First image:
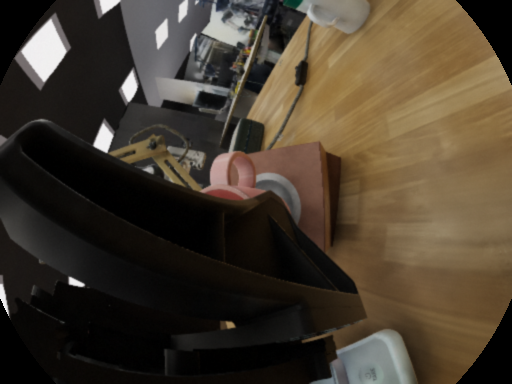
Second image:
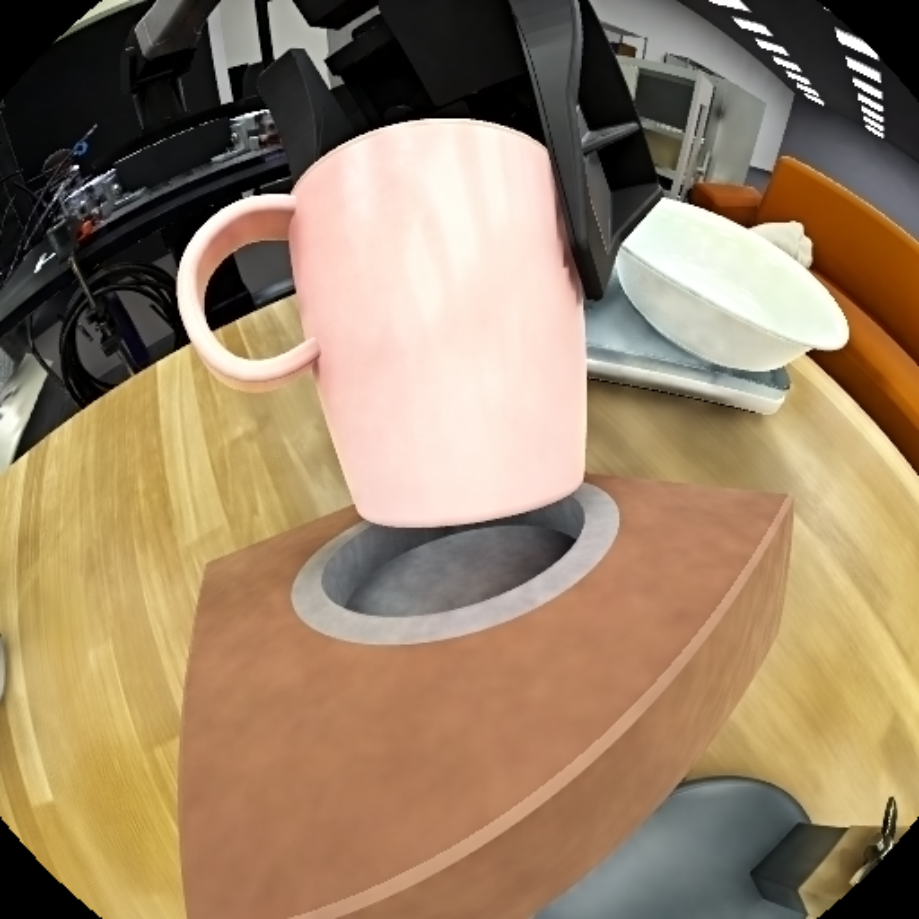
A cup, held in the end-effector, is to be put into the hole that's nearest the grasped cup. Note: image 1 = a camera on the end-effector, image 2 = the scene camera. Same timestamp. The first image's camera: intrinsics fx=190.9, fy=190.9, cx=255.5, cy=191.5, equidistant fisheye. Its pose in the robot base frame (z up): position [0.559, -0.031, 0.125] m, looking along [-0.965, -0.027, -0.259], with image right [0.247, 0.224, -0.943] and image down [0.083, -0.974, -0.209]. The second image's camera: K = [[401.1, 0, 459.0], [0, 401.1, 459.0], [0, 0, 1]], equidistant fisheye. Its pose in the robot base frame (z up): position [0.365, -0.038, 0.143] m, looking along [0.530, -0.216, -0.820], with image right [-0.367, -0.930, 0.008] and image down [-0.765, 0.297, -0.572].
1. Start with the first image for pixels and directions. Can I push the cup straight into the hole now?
Not yet. Swing the cup's back end 9 degrees toward the top of the picture and 3 degrees to the far side, pivoting on its leading end. Move the cup 8.7 mm toward the top of the picture and 2.8 mm to the far side. Then slide it straight in.
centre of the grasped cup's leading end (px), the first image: x=266, y=218
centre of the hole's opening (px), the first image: x=265, y=208
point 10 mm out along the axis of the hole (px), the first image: x=260, y=208
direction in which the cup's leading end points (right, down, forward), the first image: [0.45, -0.06, 0.89]
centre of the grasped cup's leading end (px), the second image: x=471, y=496
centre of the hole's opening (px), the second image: x=449, y=535
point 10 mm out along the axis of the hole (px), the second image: x=435, y=489
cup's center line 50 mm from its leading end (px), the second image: x=435, y=267
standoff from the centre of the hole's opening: 4.7 mm
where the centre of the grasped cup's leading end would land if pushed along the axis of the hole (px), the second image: x=476, y=516
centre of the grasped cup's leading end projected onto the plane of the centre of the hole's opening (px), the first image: x=268, y=218

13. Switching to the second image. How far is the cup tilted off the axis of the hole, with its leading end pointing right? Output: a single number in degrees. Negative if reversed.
-6

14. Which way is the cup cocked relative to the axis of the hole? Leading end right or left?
left

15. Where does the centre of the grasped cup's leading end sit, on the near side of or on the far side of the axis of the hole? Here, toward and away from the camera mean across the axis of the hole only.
far side

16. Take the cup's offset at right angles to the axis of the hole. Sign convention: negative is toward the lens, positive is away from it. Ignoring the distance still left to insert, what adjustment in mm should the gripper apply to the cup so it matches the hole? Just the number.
-6.4
